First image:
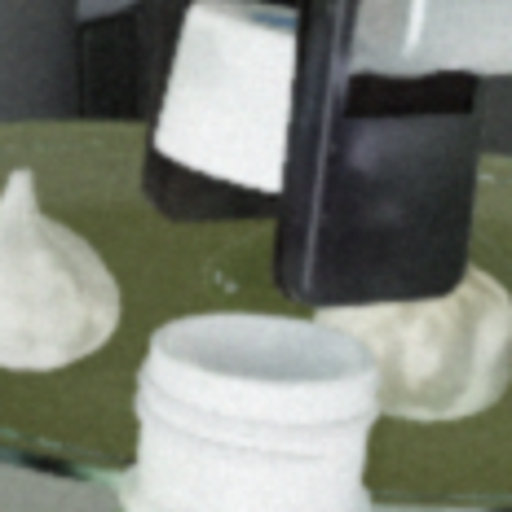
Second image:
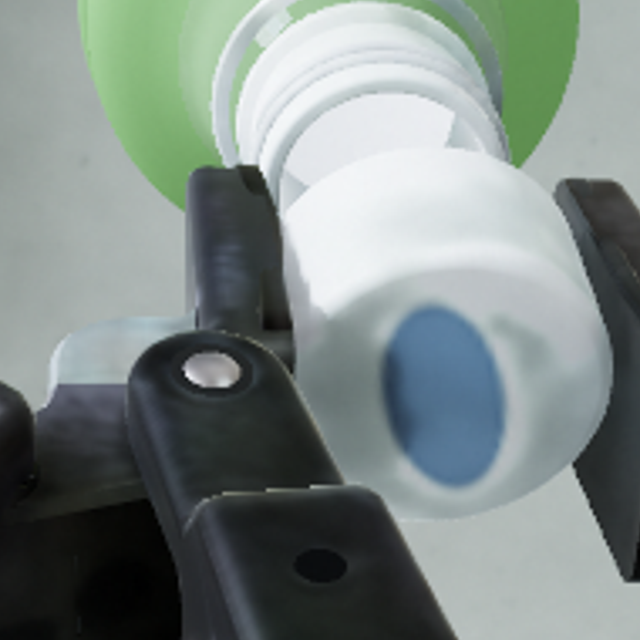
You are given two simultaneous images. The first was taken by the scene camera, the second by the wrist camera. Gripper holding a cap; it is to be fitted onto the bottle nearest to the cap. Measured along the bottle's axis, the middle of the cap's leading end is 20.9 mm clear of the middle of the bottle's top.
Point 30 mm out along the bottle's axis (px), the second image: (431,333)
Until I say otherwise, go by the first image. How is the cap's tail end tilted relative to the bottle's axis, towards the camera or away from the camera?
Away
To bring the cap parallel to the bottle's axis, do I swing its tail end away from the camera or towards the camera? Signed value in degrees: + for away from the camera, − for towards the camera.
-4
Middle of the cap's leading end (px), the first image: (285,170)
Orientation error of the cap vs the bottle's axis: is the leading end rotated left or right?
Left
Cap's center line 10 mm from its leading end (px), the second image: (432,349)
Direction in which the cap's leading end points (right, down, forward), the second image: [-0.08, -0.55, 0.83]
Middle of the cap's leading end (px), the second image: (416,285)
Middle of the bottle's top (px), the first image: (265,346)
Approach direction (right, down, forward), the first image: [-0.13, 0.98, 0.15]
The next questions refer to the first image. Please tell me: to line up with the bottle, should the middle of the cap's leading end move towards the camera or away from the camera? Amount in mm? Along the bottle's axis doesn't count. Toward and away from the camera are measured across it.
0.1 mm away
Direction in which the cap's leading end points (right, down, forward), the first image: [-0.24, 0.97, 0.06]
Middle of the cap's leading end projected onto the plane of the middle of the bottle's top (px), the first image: (264,346)
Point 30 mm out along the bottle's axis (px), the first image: (295,93)
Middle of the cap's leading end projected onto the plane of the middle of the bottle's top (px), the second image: (385,192)
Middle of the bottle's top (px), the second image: (385,193)
